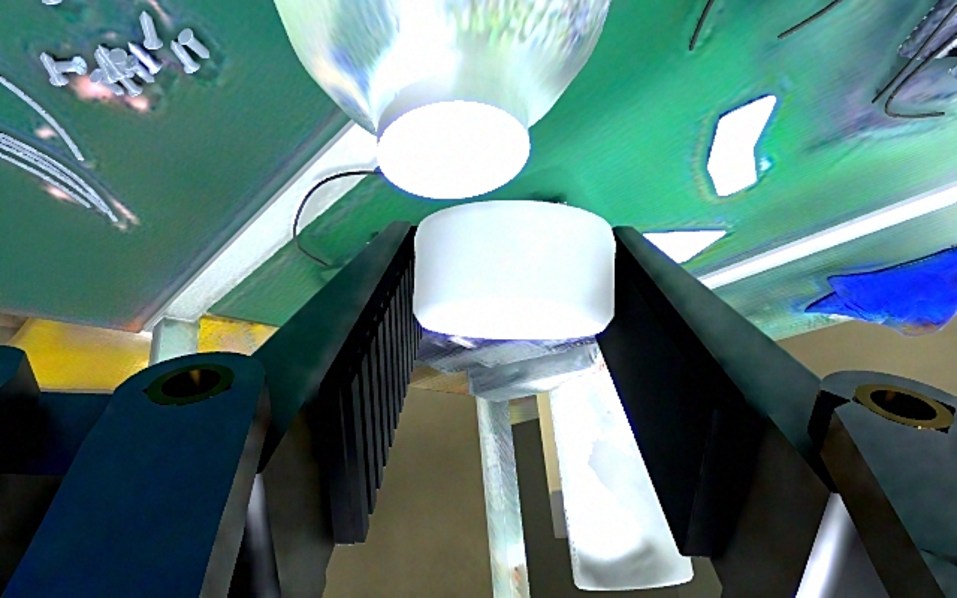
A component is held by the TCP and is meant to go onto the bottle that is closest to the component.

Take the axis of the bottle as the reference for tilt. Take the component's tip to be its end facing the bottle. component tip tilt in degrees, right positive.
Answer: 7.6
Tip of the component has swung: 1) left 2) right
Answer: 2
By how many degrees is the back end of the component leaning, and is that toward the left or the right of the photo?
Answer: 7.6°, toward the left.
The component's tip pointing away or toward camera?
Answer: toward
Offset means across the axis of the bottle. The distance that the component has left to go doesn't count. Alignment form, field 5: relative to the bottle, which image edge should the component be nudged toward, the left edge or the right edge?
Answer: Left edge
